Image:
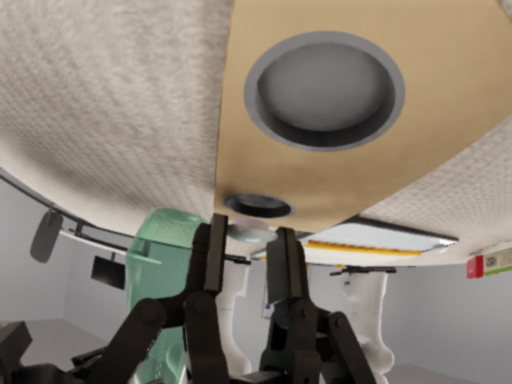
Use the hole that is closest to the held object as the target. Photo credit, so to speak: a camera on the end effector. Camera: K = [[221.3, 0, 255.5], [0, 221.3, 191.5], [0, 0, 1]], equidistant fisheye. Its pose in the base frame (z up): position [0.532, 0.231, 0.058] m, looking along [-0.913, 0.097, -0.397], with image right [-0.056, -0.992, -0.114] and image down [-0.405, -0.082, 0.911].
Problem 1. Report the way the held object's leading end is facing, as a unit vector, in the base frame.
[0.03, -0.01, -1.00]
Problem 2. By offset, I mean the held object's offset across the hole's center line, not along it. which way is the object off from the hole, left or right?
left
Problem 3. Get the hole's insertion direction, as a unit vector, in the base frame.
[0.00, 0.00, -1.00]
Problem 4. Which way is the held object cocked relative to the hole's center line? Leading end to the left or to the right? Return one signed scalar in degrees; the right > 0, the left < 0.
1
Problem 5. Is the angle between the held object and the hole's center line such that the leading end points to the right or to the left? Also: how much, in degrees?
1° right
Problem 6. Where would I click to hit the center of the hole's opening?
(259, 208)
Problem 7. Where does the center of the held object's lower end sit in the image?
(250, 223)
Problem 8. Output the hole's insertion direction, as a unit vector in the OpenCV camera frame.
[0.11, -0.91, 0.40]
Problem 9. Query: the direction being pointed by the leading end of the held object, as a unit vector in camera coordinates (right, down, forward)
[0.12, -0.92, 0.37]
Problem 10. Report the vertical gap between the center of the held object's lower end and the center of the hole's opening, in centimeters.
0.91
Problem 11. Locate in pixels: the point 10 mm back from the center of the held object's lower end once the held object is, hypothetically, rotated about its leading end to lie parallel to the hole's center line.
(248, 241)
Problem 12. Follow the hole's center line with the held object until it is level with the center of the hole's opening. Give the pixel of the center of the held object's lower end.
(252, 206)
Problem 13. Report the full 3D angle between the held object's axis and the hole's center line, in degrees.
2
